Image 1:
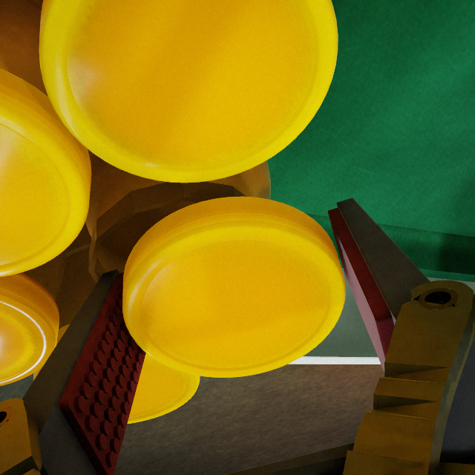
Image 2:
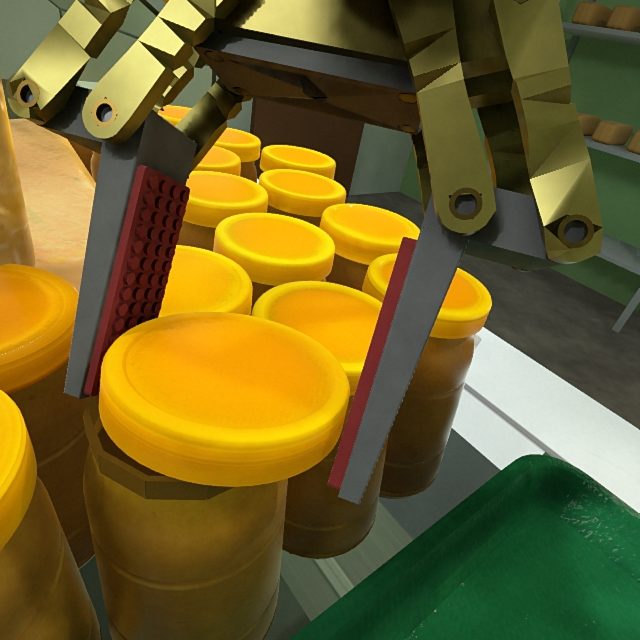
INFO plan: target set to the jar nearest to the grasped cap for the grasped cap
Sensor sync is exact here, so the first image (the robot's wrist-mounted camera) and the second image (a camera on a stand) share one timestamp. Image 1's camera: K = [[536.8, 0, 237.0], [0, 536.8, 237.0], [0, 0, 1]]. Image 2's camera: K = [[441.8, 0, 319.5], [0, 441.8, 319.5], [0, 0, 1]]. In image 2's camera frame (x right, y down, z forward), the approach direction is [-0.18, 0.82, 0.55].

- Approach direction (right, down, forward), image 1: [-0.16, -0.74, 0.65]
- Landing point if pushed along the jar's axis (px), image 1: (227, 257)
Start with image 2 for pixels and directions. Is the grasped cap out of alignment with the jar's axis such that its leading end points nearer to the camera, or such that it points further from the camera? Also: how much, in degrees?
9 deg nearer
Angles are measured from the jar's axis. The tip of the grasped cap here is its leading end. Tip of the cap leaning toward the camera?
Yes
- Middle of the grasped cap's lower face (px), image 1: (232, 284)
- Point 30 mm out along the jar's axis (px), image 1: (195, 358)
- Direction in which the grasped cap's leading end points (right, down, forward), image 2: [-0.21, 0.89, 0.40]
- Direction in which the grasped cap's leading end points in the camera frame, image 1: [-0.10, -0.64, 0.76]
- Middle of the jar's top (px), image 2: (191, 400)
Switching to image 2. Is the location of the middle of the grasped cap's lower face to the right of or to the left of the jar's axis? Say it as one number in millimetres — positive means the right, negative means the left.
10
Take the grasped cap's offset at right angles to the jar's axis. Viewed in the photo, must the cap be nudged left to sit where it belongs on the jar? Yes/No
Yes
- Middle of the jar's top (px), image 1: (183, 264)
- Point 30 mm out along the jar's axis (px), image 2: (194, 309)
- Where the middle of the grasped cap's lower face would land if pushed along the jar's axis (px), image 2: (226, 423)
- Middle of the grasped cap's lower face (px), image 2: (229, 396)
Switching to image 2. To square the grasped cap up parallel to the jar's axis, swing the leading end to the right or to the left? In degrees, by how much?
3 deg right
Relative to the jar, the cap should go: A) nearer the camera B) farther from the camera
B
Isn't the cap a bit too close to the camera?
Yes
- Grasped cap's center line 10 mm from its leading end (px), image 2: (234, 363)
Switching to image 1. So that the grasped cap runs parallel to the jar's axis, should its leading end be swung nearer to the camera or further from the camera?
Nearer
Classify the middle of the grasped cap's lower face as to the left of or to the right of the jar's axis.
Right
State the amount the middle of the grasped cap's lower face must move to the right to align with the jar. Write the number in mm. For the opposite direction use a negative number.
-13
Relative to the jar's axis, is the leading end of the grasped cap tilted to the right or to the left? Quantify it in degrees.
3 deg right
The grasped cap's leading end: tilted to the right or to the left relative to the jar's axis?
Right
